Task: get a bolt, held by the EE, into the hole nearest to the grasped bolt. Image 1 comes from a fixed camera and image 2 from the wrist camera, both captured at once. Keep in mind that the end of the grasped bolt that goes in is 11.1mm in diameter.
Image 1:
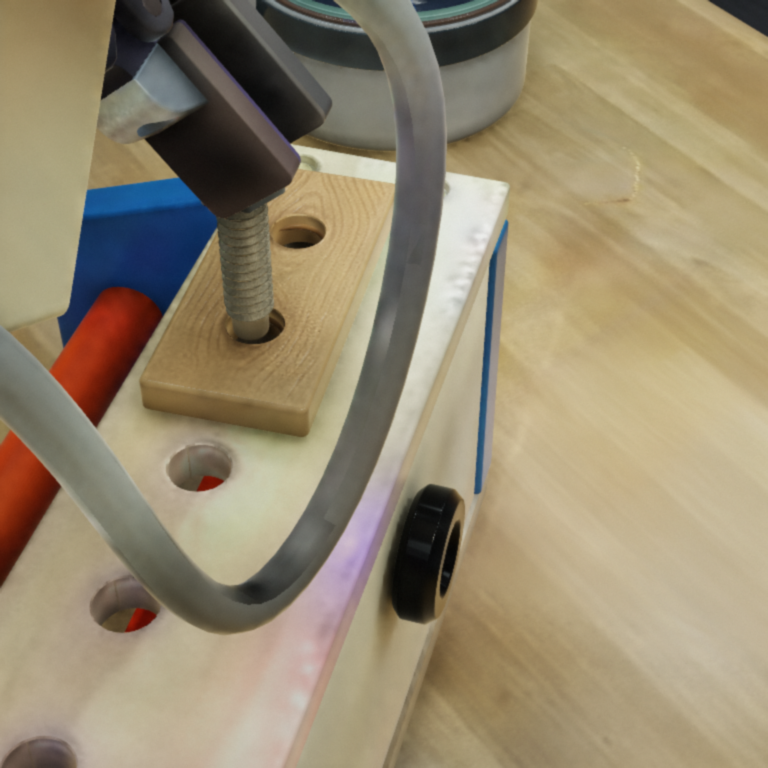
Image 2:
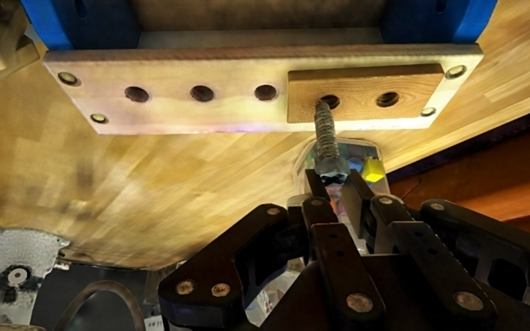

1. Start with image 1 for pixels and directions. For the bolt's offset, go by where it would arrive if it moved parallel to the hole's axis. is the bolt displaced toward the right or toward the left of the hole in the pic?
toward the left

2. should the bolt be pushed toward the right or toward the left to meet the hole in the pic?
toward the right

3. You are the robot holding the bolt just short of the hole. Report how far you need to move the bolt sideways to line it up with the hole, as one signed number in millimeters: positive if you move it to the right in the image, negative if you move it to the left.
+1.0 mm

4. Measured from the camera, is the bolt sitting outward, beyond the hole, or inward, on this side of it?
Inward

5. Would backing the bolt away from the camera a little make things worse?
No
